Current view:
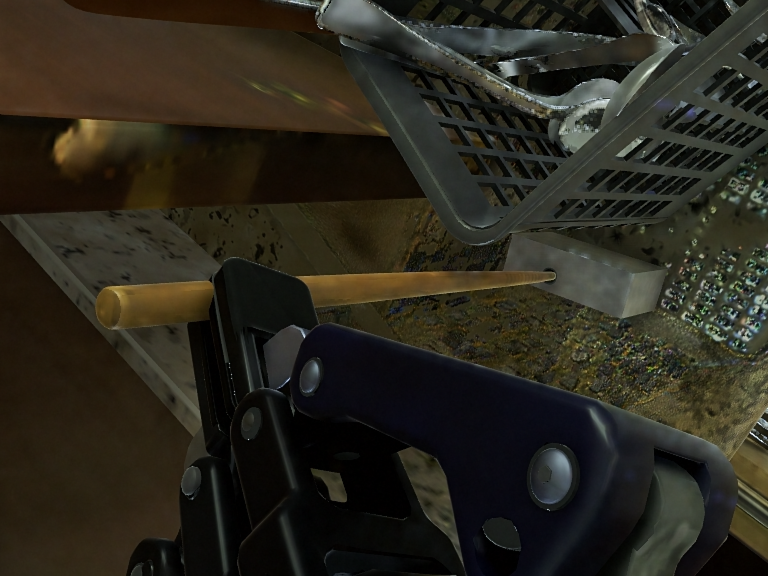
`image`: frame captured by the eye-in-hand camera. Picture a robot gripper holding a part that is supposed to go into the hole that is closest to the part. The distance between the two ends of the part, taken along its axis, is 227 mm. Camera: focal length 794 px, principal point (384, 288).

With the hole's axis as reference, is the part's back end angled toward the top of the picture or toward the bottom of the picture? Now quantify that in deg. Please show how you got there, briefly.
Leading end at (552, 275)
50 mm back along its center line: (504, 279)
If it were straight, that would be at (491, 283)
The difference has a component of 2.2 px toward the top of the picture
At about 2.69 px/mm, that's 2.2 / 2.69 = 0.8 mm
Its back end leans asin(0.8 / 50) = 1° that way, so its leading end points toward the bottom of the picture
So: up, 1°
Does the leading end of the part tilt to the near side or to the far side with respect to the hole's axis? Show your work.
Leading end at (552, 275)
50 mm back along its center line: (504, 279)
If it were straight, that would be at (491, 283)
The difference has a component of 12.5 px to the near side
At about 2.35 px/mm, that's 12.5 / 2.35 = 5.3 mm
Its back end leans asin(5.3 / 50) = 6° that way, so its leading end points to the far side
So: far side
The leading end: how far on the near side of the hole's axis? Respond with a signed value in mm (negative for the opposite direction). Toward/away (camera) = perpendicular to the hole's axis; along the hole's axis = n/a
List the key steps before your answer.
Leading end at (552, 275), hole at (549, 276)
Gap along the axis ≈ 1.2 mm
Pushed straight in, it lands at (553, 275)
Its miss has a component of 4.5 px to the near side
Scale that way ≈ 2.15 px/mm
Offset = 4.5 / 2.15 = 2.1 mm
So: 2.1
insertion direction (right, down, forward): [0.62, -0.07, 0.78]
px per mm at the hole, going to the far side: 2.1
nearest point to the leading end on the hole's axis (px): (547, 276)
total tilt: 6°
